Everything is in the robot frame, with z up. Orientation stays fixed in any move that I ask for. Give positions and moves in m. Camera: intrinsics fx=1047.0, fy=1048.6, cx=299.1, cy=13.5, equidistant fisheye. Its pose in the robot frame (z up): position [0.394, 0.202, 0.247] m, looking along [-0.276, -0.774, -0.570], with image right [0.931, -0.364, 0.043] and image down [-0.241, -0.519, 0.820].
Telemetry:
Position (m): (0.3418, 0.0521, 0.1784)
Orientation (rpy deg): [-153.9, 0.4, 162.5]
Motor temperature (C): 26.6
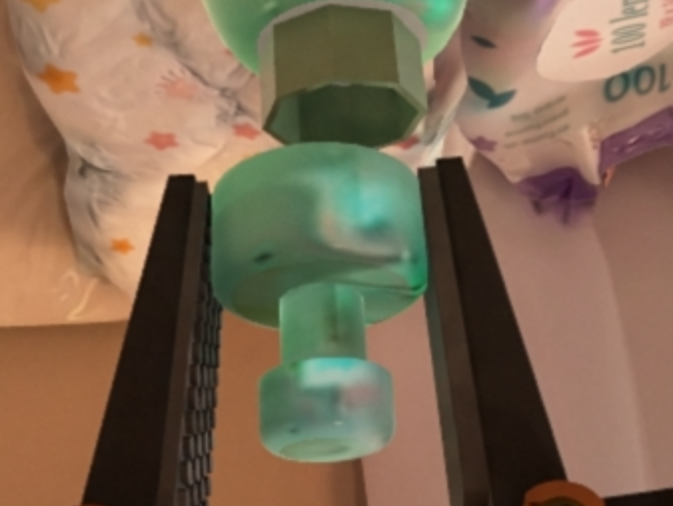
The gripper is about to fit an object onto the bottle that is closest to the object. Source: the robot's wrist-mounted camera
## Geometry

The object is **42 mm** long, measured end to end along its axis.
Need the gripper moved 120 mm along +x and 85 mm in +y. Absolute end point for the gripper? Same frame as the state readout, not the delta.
(0.4618, 0.1371, 0.1784)
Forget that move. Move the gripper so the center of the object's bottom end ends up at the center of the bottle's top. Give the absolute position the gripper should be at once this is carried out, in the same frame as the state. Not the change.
(0.3465, 0.0490, 0.1642)
